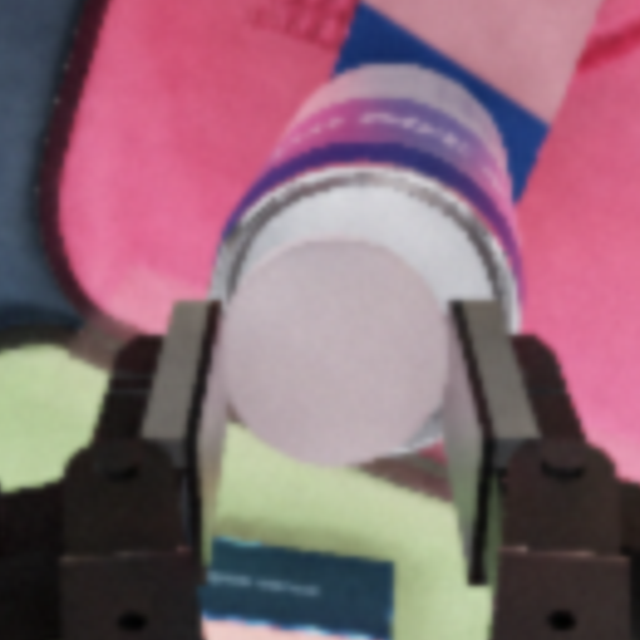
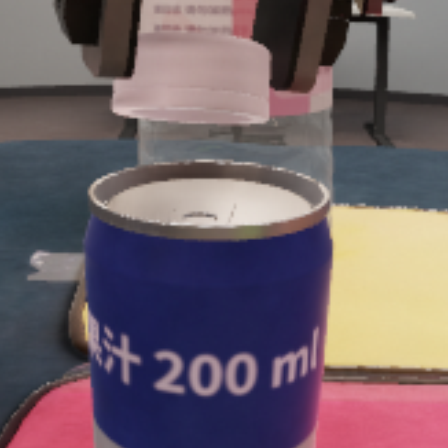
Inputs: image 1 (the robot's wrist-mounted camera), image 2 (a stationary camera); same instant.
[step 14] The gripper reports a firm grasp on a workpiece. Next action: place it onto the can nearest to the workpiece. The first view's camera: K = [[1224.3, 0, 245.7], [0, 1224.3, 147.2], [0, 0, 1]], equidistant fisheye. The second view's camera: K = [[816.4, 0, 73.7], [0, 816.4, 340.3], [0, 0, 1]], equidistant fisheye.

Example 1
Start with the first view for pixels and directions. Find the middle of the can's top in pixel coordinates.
(363, 313)

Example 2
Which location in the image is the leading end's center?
(331, 341)

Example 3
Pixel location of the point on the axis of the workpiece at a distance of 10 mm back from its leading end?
(334, 350)

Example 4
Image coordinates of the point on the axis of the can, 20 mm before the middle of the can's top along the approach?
(352, 360)

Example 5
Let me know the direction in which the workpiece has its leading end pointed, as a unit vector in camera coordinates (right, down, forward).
[0.03, 0.02, 1.00]

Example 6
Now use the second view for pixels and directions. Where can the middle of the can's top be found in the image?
(209, 200)

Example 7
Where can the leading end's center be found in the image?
(190, 115)

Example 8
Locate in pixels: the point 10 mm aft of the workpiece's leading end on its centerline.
(192, 68)

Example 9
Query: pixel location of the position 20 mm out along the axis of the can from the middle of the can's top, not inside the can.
(209, 107)

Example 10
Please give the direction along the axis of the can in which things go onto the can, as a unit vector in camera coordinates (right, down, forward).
[0.05, 0.90, 0.44]

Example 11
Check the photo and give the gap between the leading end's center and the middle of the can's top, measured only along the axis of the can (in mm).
18 mm

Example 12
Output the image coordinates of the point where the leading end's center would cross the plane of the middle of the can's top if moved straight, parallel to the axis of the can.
(190, 198)

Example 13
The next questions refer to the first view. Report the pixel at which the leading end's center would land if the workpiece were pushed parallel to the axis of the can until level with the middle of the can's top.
(342, 300)

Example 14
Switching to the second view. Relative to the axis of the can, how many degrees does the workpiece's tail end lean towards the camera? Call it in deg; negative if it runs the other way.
-16

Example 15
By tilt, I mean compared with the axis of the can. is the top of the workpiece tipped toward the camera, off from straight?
no

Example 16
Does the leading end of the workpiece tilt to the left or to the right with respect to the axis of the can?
left

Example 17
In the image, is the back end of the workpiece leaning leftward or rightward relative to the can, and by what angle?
Rightward, 3°
